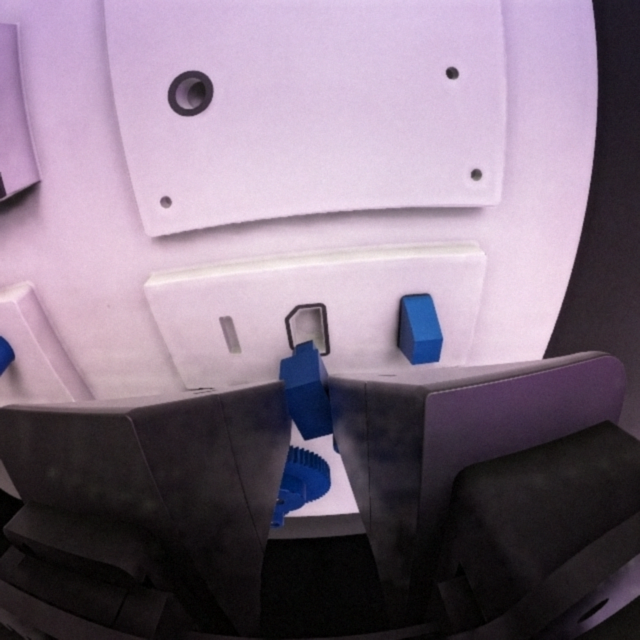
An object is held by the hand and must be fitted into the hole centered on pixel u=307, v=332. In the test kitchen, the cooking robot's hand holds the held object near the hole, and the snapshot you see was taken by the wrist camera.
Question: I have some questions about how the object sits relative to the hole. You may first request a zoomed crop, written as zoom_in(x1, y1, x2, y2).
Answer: zoom_in(180, 270, 380, 470)
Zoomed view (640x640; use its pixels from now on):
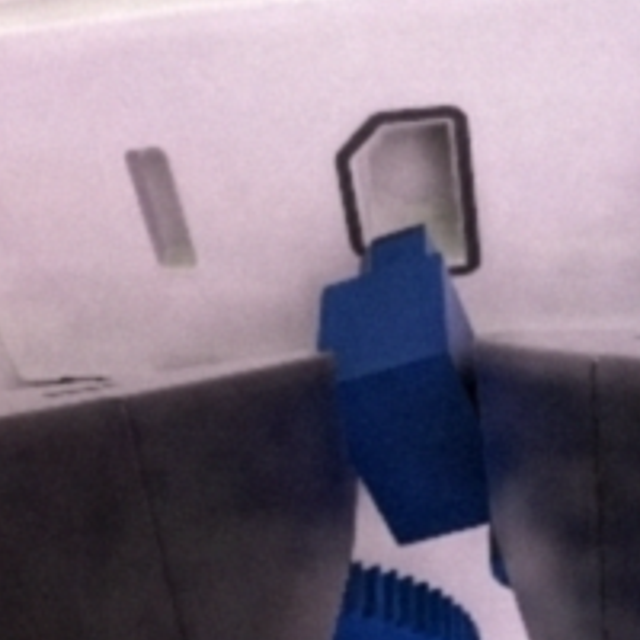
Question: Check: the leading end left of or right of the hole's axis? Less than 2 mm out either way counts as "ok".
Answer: ok
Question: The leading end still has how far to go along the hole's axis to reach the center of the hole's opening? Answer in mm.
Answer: 4.3 mm
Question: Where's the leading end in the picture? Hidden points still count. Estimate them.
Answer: [415, 295]
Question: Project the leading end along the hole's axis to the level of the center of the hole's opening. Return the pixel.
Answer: [414, 269]
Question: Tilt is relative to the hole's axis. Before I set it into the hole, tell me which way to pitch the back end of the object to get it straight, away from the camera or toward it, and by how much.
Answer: Away from the camera by 8°
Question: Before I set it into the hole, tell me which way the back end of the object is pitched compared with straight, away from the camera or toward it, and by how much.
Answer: Toward the camera by 8°
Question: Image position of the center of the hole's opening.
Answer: [408, 199]
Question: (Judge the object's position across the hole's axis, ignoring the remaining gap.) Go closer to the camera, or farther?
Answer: Closer.
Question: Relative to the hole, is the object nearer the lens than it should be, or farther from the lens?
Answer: Farther
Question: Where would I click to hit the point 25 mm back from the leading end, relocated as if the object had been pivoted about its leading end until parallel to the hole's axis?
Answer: [416, 475]
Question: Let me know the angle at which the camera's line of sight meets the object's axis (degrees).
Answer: 34 deg
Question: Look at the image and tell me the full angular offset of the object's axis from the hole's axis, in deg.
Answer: 8 deg
